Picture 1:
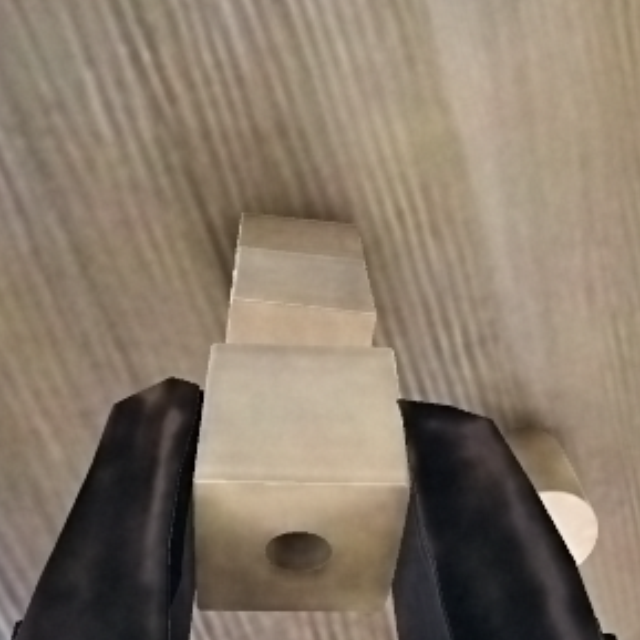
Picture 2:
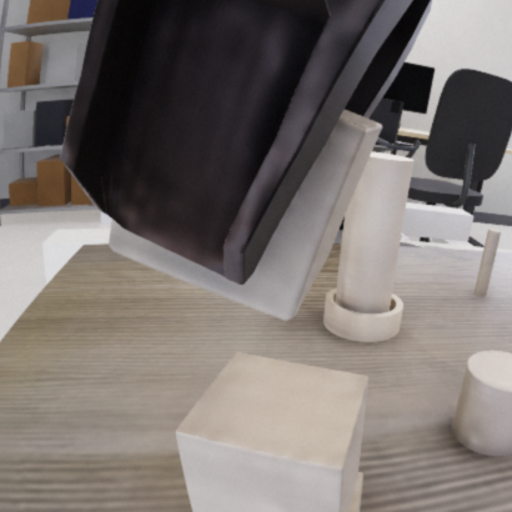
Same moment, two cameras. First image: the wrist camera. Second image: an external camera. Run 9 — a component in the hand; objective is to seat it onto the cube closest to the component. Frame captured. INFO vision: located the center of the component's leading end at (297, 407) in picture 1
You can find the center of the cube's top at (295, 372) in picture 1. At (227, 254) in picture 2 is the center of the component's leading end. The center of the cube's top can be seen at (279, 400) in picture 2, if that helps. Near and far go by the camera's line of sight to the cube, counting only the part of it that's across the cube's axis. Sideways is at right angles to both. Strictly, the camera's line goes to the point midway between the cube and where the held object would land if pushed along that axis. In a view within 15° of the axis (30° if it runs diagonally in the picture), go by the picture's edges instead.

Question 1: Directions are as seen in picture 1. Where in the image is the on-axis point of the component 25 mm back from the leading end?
(296, 537)

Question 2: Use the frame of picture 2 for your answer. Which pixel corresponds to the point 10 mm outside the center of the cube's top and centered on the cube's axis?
(280, 354)

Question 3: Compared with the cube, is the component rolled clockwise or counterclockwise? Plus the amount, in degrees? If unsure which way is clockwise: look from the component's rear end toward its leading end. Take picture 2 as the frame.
Counterclockwise, 4°

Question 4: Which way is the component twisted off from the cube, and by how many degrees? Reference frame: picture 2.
Counterclockwise, 4°

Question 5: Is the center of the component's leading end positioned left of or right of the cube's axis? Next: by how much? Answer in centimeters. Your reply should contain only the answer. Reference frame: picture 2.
Left, 0.95 cm

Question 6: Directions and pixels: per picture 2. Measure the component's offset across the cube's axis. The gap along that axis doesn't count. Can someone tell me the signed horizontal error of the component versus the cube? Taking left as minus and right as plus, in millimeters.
-9.5 mm

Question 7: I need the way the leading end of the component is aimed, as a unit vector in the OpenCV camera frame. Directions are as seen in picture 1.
[-0.05, -0.56, 0.83]

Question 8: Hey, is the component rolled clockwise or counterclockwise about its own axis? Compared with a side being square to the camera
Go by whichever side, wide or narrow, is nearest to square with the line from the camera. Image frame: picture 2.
Clockwise

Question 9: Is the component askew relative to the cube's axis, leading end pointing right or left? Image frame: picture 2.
Left

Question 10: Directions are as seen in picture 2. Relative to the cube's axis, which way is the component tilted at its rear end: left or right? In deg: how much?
Right, 13°

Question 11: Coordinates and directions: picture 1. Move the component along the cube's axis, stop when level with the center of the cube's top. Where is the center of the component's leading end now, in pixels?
(295, 330)

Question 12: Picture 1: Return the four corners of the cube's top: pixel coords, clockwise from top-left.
(231, 298), (378, 313), (355, 441), (215, 430)

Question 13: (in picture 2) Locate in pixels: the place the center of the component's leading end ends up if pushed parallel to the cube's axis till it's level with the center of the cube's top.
(230, 394)

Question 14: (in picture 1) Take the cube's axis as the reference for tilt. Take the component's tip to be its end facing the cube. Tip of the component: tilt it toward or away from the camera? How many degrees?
Away, 14°

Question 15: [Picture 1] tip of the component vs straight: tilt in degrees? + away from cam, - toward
-14°
